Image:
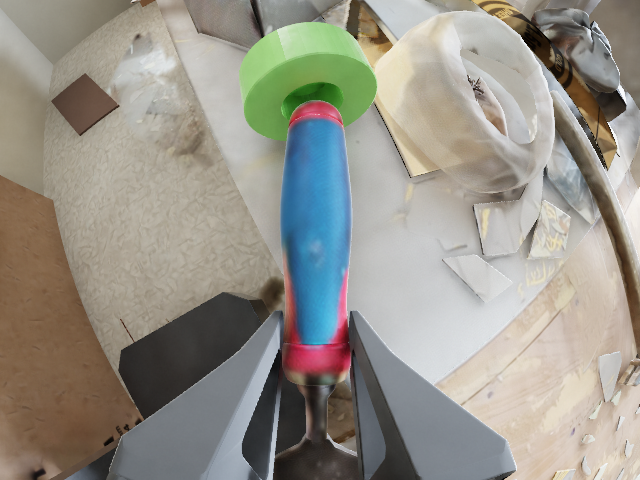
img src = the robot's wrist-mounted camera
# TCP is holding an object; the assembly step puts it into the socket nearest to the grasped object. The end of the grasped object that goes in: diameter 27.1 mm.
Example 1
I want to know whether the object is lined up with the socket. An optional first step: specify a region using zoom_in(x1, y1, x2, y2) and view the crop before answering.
zoom_in(210, 80, 450, 320)
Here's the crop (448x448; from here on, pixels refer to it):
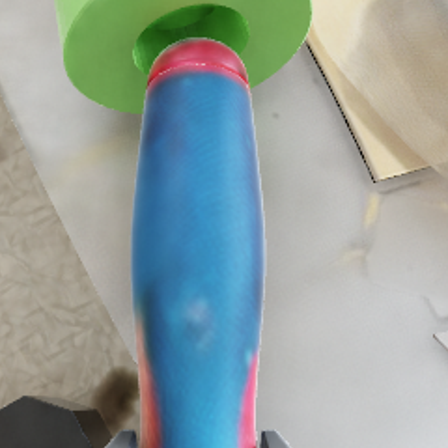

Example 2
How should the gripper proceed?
Tilt the object's tail end 13.2° right and 6.7° farther from the camera, pivoting on its leading end. Then guide it straight in.

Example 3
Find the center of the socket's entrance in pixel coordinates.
[192, 45]

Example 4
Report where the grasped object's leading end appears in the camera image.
[197, 61]

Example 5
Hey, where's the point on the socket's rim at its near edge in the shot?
[179, 8]

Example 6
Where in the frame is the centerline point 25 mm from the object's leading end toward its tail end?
[197, 139]

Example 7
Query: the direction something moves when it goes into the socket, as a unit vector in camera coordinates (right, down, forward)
[-0.25, -0.95, 0.19]

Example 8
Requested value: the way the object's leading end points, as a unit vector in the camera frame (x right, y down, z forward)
[-0.01, -0.96, 0.27]

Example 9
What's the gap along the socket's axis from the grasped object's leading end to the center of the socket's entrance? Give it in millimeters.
6.1 mm

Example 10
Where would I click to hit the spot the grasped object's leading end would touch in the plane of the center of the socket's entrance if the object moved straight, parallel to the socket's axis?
[192, 45]

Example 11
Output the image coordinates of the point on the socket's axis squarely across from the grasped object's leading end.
[197, 62]

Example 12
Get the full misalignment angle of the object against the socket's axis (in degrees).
14.8
